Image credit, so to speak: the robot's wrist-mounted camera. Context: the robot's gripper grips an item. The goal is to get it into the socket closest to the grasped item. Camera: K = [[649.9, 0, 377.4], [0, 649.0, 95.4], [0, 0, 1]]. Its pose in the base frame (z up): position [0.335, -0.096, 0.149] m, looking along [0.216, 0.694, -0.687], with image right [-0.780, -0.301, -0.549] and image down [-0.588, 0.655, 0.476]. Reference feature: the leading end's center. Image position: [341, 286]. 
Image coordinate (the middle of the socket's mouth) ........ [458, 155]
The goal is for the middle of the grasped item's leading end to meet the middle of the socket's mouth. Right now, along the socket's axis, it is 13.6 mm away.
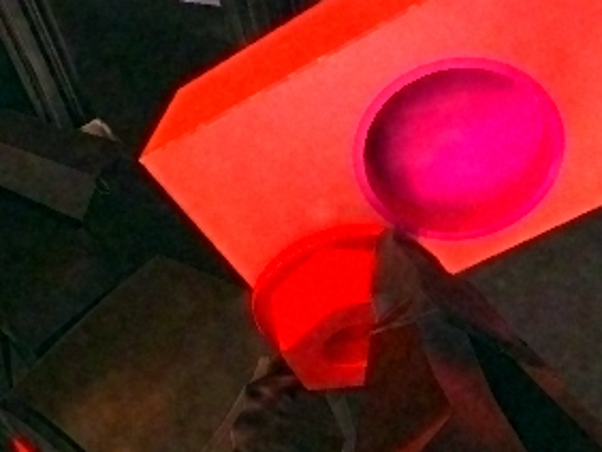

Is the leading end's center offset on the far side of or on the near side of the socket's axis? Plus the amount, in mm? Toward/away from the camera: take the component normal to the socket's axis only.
far side, 18 mm
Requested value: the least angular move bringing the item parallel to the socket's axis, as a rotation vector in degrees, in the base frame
[2, 14, 7]
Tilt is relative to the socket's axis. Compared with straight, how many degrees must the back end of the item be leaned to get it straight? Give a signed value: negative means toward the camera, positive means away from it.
-11°
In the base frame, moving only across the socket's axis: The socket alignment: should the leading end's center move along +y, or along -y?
-y
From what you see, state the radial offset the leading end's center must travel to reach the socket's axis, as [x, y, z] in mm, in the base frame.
[-9.0, -25.4, -16.4]
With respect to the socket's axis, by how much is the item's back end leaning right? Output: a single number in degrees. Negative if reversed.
11
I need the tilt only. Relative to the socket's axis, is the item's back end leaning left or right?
right
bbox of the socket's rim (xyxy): [363, 67, 553, 232]
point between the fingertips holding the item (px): [354, 307]
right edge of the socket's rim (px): [554, 145]
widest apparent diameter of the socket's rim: 192 px
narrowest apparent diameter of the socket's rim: 162 px
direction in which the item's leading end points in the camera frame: [-0.24, -0.56, 0.79]
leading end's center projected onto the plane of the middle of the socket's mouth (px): [342, 241]
